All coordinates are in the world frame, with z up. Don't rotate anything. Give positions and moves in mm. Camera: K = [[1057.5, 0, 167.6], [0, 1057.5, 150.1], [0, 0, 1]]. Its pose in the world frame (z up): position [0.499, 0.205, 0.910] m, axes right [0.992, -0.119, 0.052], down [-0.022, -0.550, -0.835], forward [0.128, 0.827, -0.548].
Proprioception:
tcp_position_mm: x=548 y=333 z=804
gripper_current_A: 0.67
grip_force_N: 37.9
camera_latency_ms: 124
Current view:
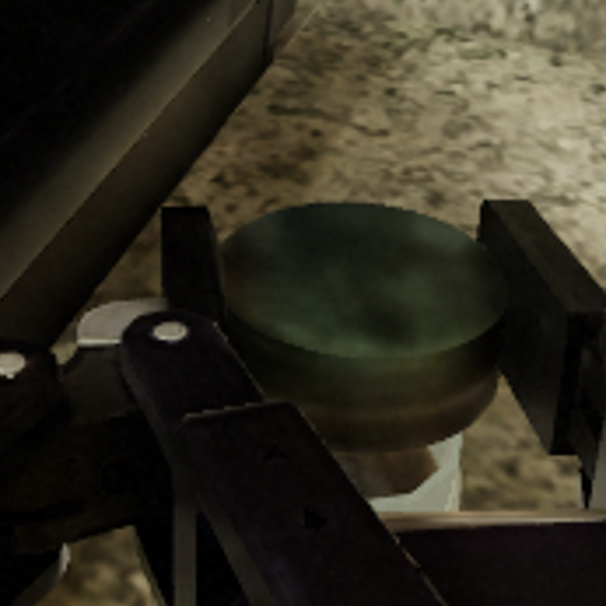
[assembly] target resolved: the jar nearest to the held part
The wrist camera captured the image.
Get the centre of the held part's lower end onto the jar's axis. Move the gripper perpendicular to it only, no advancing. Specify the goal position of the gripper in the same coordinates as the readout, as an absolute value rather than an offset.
x=547 y=331 z=804
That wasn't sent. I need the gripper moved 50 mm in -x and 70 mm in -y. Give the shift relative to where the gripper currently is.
x=-50 y=-70 z=0
